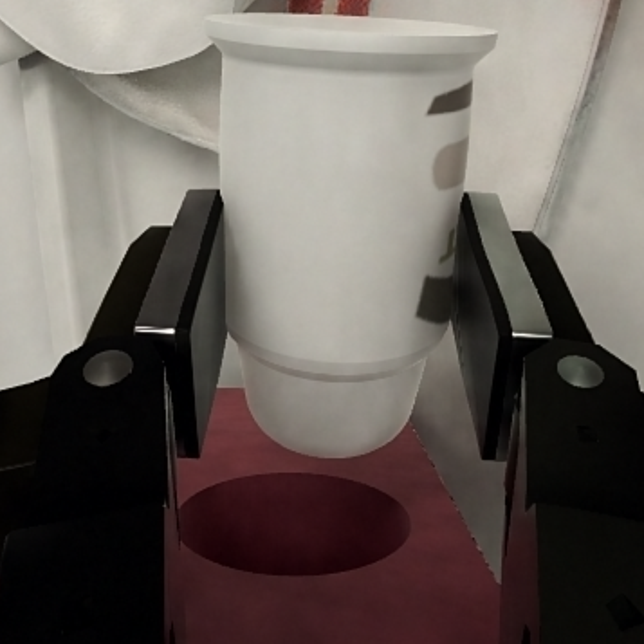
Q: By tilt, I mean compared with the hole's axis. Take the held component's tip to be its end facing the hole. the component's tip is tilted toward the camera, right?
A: no
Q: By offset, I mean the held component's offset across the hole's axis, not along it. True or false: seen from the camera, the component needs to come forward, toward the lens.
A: False
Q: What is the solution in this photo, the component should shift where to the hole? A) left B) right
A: A
